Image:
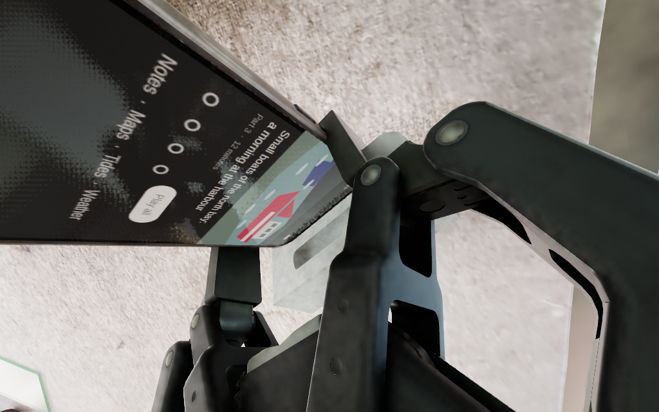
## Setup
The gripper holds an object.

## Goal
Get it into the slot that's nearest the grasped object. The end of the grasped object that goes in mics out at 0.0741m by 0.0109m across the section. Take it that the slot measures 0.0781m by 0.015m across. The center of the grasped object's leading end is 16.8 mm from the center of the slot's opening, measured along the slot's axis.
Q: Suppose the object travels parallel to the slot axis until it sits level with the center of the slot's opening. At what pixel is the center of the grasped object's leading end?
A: (341, 220)
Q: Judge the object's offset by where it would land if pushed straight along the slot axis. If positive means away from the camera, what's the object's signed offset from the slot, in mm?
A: -1.8 mm
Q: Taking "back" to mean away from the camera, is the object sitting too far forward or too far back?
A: too far forward
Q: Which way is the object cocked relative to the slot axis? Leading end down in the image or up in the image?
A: up
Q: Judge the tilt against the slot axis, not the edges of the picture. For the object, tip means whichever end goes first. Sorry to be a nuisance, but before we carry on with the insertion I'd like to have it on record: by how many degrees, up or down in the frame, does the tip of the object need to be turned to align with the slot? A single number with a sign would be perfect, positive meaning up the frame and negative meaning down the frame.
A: -10.1°
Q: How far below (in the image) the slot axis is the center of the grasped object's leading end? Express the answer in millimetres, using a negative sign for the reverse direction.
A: -7.8
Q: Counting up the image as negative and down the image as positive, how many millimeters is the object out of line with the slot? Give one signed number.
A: -7.8 mm
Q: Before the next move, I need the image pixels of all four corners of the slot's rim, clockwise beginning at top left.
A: (292, 253), (377, 183), (387, 199), (294, 271)
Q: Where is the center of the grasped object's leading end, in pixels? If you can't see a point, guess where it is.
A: (323, 208)
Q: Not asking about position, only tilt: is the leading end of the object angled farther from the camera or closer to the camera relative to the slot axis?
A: farther
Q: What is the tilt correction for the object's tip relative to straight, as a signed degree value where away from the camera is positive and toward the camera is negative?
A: -20.0°
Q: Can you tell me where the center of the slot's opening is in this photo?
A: (333, 229)
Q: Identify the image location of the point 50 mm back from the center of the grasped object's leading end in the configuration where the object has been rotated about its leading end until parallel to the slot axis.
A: (247, 161)
